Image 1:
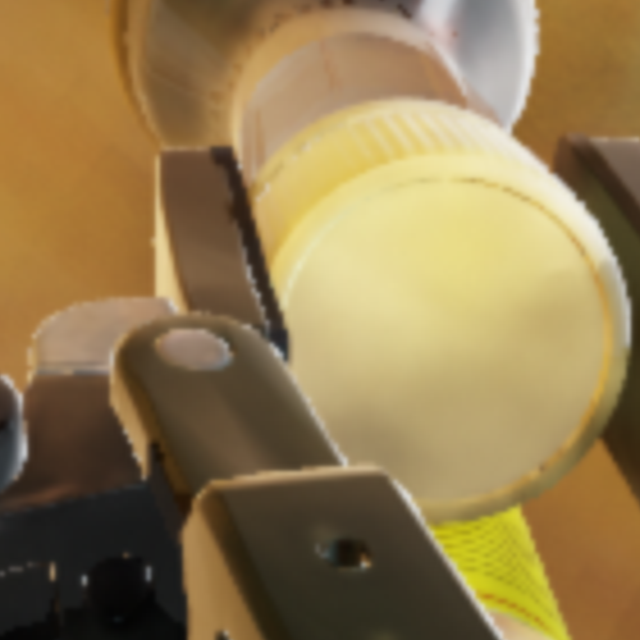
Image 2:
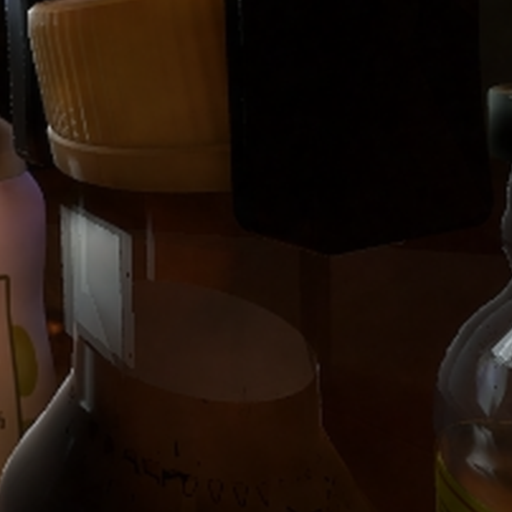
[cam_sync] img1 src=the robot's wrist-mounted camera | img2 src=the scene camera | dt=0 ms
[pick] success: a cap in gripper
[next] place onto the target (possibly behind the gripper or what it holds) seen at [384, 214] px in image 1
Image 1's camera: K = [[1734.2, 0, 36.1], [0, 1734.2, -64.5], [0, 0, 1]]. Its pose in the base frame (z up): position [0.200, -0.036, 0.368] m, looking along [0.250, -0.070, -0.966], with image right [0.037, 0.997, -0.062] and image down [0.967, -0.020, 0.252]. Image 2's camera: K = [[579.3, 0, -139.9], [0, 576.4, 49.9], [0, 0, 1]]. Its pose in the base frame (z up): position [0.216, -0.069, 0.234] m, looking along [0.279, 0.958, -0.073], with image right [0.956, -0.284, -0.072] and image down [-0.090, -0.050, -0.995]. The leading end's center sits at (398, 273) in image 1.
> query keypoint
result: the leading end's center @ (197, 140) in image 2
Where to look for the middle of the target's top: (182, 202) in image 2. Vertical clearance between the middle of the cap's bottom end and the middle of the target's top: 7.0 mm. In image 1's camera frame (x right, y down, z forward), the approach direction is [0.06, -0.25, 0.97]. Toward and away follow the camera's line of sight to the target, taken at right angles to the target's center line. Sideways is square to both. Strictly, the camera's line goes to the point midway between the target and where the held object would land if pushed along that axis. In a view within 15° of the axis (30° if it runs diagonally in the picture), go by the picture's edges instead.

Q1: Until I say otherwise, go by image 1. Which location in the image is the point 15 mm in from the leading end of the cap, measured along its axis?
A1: (431, 326)

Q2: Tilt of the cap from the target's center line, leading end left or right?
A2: Left

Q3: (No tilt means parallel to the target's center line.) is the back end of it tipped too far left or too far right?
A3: right

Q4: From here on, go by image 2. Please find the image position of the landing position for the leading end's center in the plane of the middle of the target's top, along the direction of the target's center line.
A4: (199, 197)

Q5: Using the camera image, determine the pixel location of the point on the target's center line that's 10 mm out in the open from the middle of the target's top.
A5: (180, 120)

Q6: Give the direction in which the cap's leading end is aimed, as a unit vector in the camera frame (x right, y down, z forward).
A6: [0.22, 0.97, 0.07]

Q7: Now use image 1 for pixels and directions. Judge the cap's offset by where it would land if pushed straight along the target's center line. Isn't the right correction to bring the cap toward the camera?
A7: Yes

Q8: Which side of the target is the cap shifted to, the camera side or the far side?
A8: The far side, 3 mm.

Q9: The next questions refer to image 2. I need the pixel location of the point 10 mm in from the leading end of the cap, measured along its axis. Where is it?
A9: (181, 61)

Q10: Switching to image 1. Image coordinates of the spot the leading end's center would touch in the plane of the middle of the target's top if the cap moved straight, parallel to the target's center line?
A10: (388, 242)

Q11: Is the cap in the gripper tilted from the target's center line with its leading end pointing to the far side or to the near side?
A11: Far side

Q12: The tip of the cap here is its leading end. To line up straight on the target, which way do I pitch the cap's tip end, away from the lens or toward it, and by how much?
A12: Toward the lens, 7.1°

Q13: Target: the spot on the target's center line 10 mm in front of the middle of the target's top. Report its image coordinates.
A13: (398, 258)
